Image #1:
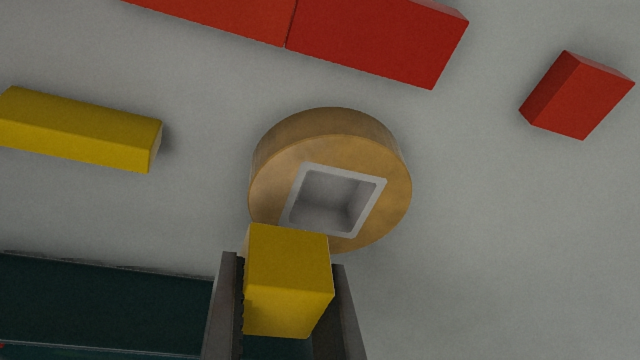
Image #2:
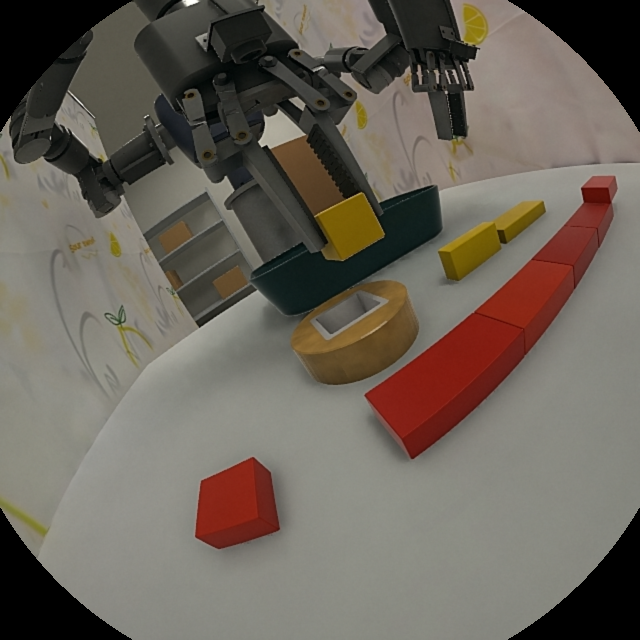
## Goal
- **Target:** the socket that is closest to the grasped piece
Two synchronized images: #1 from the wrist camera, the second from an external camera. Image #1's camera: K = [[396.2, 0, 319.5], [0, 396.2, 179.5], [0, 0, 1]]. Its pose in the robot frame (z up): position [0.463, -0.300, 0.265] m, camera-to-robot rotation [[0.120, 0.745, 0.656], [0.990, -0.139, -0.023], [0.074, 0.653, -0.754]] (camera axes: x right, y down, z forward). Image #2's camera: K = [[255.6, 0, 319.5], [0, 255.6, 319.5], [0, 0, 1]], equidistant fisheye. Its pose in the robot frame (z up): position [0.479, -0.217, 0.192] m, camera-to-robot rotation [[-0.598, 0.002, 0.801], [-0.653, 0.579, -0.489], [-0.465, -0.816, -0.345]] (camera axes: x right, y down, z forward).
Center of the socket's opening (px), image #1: [330, 203]
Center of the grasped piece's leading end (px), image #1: [279, 251]
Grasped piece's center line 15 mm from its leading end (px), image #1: [279, 285]
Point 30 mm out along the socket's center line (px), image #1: [338, 257]
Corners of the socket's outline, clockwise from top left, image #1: [307, 168], [377, 183], [350, 233], [286, 222]
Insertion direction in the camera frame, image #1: [-0.07, -0.65, 0.75]
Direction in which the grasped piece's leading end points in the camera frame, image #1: [-0.09, -0.66, 0.74]
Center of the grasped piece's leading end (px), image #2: [354, 248]
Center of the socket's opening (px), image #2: [345, 311]
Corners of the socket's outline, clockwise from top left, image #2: [315, 319], [357, 293], [381, 302], [330, 335]
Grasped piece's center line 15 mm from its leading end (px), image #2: [342, 225]
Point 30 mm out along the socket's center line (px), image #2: [321, 265]
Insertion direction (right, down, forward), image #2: [0.46, 0.82, 0.34]
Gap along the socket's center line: 0.0283 m
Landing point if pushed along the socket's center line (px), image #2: [374, 290]
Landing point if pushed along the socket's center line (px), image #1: [279, 200]
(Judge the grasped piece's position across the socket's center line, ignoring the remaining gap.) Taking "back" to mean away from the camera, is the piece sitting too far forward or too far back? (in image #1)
too far forward
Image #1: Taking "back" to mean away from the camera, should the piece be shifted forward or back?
back
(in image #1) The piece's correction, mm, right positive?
22.4 mm
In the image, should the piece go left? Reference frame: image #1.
No
